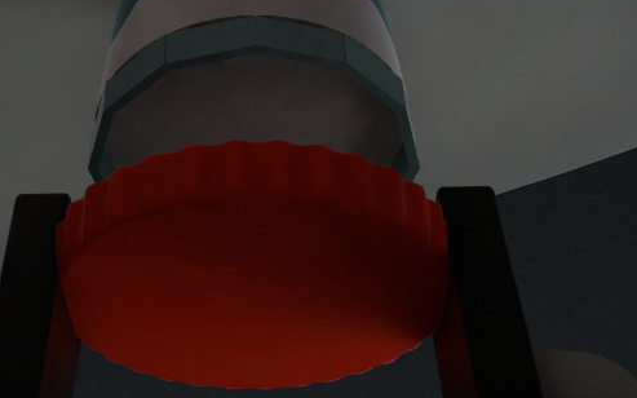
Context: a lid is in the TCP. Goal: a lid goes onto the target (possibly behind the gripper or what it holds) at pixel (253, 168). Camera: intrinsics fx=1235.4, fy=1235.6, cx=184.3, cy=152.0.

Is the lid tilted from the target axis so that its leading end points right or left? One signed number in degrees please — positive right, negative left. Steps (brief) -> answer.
Leading end at (251, 253)
10 mm back along its center line: (252, 321)
If it were straight, that would be at (253, 315)
The difference has a component of 0.4 px left
At about 7.95 px/mm, that's 0.4 / 7.95 = 0.1 mm
Its back end leans asin(0.1 / 10) = 1° that way, so its leading end points right
So: 1
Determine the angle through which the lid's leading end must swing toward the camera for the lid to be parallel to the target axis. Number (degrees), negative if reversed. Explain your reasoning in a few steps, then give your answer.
If it were straight, the lid would be seen about 52° from end-on
It's seen about 59° from end-on
Its back end leans 59 - 52 = 7° away from the camera, so its leading end points toward the camera
So: -7
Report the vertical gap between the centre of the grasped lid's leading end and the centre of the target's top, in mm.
14.7
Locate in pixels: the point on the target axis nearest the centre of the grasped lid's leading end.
(255, 251)
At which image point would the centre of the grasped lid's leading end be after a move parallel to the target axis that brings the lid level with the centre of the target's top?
(249, 170)
